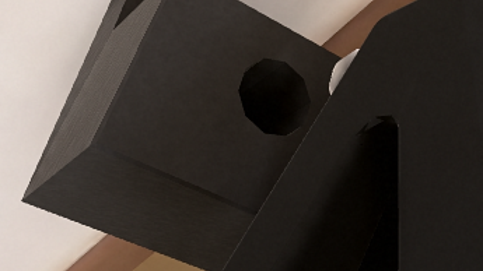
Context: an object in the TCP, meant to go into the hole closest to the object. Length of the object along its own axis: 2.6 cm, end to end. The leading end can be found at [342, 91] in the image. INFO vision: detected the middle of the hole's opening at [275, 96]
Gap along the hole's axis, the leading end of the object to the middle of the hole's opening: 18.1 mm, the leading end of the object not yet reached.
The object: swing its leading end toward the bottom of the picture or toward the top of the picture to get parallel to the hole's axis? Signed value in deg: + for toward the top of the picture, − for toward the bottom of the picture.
-1
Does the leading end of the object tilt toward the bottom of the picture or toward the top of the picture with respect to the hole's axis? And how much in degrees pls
Up, 1°
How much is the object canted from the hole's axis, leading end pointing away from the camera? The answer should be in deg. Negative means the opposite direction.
2
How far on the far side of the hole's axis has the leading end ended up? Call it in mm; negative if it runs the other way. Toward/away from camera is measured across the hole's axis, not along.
-5.6
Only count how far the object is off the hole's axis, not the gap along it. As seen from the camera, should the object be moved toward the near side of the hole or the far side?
far
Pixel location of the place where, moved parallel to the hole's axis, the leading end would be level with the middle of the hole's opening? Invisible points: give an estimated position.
[260, 142]
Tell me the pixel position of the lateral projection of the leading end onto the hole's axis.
[354, 43]
